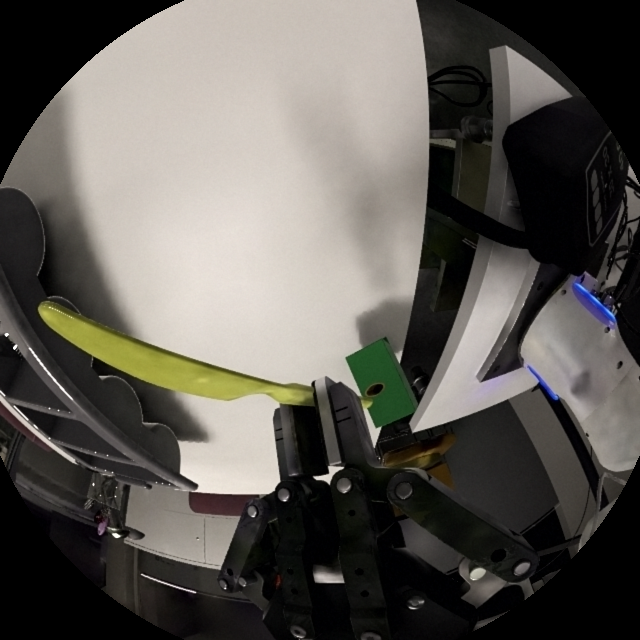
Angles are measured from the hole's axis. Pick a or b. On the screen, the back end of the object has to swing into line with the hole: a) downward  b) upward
a

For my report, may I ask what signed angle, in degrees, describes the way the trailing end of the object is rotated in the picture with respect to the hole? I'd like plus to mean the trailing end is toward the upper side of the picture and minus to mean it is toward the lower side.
+9°

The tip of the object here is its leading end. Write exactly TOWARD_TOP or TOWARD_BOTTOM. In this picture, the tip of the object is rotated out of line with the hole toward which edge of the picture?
TOWARD_BOTTOM

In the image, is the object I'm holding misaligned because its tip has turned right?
Yes

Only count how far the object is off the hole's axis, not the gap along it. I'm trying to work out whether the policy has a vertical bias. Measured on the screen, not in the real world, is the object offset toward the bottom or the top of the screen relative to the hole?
Bottom

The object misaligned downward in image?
Yes

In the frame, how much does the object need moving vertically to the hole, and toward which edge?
9 mm, toward the top edge
